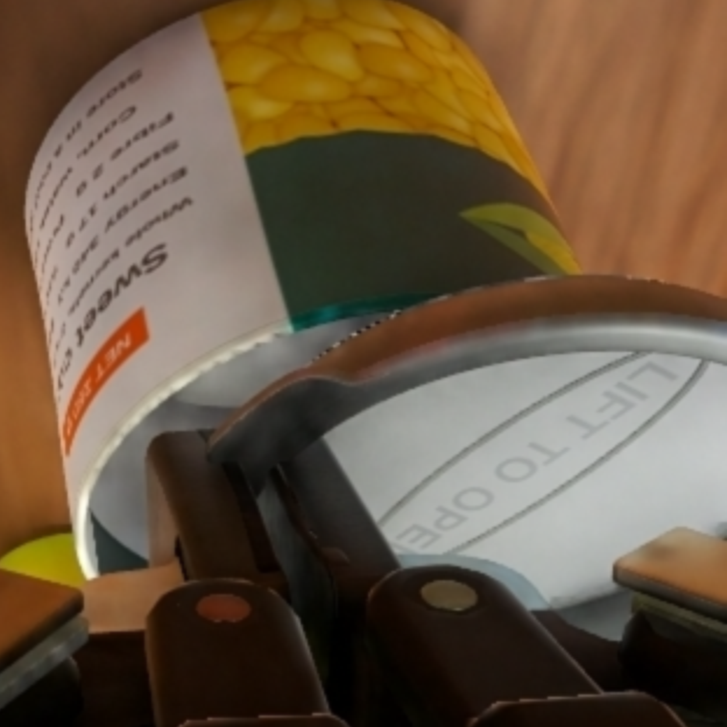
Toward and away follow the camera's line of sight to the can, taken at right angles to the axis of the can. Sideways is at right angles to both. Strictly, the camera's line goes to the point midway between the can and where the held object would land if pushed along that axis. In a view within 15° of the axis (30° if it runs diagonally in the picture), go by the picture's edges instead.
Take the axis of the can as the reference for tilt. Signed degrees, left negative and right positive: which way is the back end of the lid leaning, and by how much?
-7°

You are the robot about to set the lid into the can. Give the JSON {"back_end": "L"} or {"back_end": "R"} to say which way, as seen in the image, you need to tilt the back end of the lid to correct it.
{"back_end": "R"}

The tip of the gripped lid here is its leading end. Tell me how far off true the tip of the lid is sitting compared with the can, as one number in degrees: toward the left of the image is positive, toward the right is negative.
-7°

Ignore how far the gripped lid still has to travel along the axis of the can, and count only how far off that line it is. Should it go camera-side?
No.

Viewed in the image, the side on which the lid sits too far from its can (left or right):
Right
